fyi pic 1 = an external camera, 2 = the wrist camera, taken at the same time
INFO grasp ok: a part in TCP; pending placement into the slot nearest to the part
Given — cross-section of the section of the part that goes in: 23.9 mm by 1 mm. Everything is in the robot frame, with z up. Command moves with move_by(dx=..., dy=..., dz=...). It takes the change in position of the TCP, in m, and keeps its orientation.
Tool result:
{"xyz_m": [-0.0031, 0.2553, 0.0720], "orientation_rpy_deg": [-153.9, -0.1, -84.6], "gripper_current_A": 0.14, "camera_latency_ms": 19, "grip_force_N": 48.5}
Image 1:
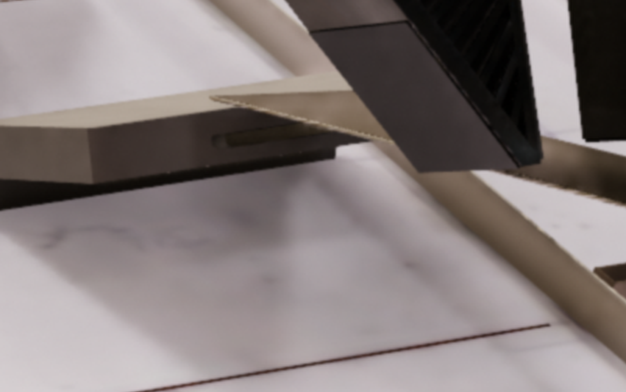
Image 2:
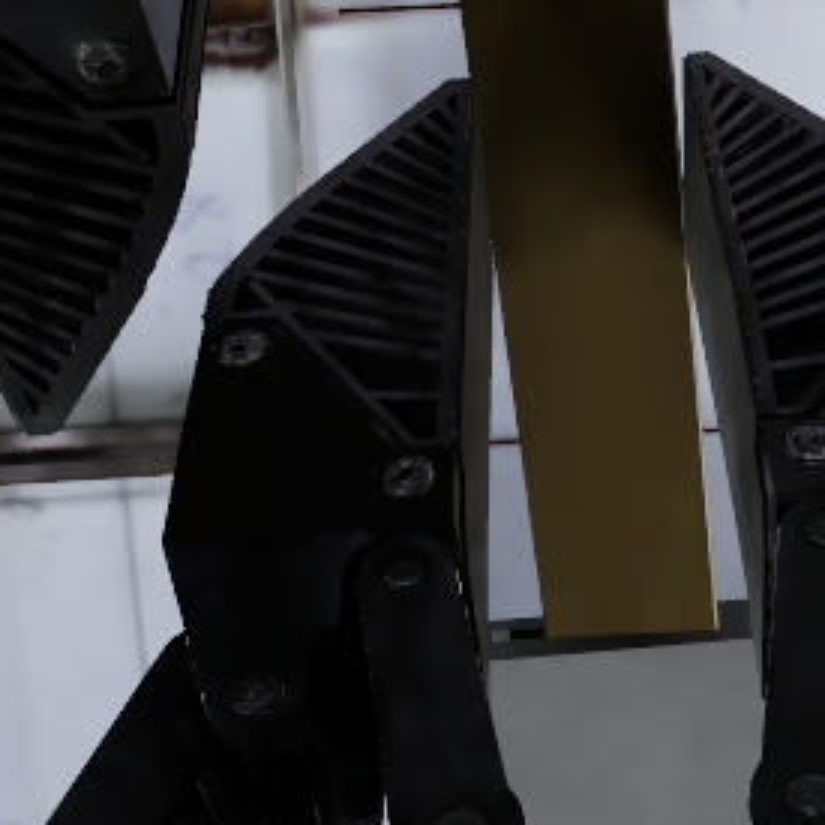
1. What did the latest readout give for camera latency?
19 ms
